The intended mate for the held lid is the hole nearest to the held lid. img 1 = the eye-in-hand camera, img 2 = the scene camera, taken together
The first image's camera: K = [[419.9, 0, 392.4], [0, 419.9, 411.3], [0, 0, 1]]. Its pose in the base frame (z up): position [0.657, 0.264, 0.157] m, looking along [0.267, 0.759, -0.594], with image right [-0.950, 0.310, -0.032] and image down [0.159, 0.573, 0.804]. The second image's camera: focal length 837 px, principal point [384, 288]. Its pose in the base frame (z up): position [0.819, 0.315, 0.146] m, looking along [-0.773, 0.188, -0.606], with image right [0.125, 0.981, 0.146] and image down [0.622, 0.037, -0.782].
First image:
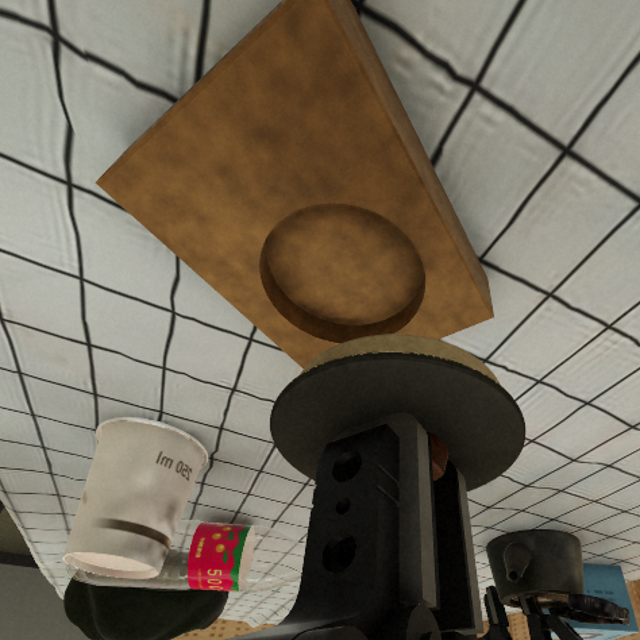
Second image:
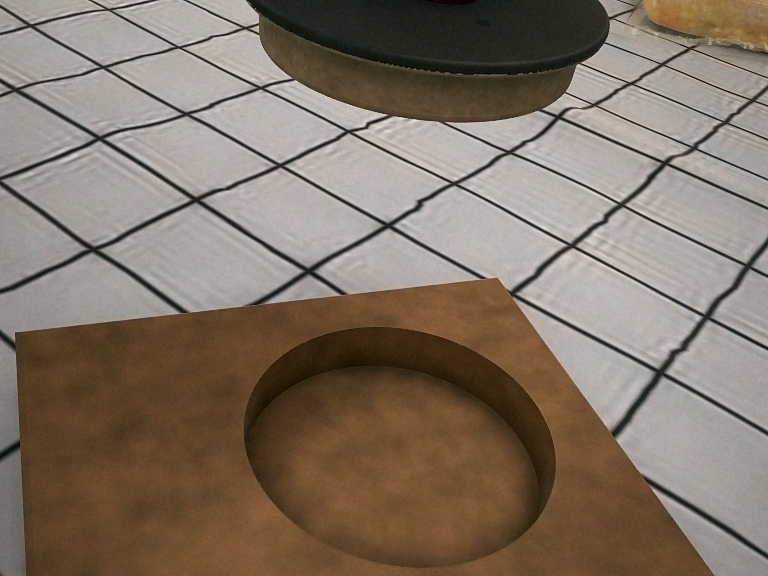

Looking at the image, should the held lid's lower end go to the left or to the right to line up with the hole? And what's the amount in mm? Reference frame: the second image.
11.2 mm right
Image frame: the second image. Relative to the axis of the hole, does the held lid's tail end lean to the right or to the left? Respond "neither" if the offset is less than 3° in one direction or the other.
neither
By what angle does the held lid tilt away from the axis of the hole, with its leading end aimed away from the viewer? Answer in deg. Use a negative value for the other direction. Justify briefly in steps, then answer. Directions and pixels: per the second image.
If it were straight, the held lid would be seen about 69° from end-on
It's seen about 68° from end-on
Its tail end leans 69 - 68 = 1° toward the viewer, so its leading end points away from the viewer
Final answer: +1
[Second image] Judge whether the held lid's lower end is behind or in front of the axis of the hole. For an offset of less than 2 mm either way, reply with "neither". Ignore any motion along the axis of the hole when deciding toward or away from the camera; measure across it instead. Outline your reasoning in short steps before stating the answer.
The second image: leading end at [416, 51], hole at [401, 430]
The first image: leading end at [398, 409], hole at [343, 284]
Let g be the gap along the axis, d the offset away from the second image's camera, and s the offset to the right in the second image
s ≈ -11.2 mm
In the second image it looks 62.3 mm out along the axis: 0.69 g + 0.72 d + 0.04 s = 62.3
In the first image it looks 18.8 mm across the axis (right is positive): 0.96 d + 0.27 s = 18.8
Solving: g = 67.2 mm, d = 22.7 mm
Final answer: Behind
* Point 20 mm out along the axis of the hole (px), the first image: [337, 320]
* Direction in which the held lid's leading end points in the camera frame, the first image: [0.05, -0.79, 0.61]
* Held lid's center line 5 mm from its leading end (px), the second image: [420, 22]
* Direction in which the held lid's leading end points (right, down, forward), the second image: [-0.13, 0.78, 0.62]
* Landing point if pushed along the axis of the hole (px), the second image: [364, 344]
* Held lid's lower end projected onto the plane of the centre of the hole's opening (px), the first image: [402, 256]
